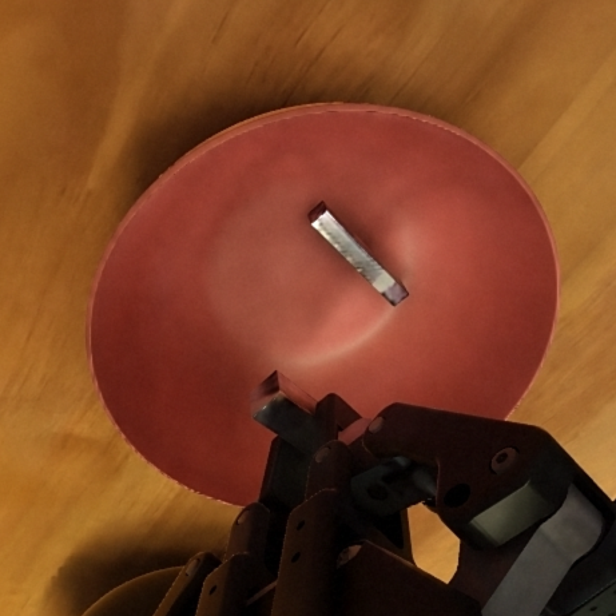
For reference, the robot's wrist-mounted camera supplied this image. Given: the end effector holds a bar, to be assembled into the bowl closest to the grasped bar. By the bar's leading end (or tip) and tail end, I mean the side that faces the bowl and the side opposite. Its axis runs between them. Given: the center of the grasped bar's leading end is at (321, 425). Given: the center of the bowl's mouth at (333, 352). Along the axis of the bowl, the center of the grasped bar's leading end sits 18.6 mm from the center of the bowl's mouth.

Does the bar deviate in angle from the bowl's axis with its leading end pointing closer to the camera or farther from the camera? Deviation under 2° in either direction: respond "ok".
ok

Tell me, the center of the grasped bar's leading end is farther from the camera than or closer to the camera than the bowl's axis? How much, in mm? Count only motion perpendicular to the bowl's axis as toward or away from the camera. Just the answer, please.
14.5 mm farther

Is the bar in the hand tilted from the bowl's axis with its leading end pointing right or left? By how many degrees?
1° right
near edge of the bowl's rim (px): (268, 123)
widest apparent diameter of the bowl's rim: 473 px
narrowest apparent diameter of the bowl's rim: 388 px
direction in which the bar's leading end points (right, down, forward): [-0.13, -0.53, 0.84]
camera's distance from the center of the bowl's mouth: 21.1 cm
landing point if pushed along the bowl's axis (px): (312, 392)
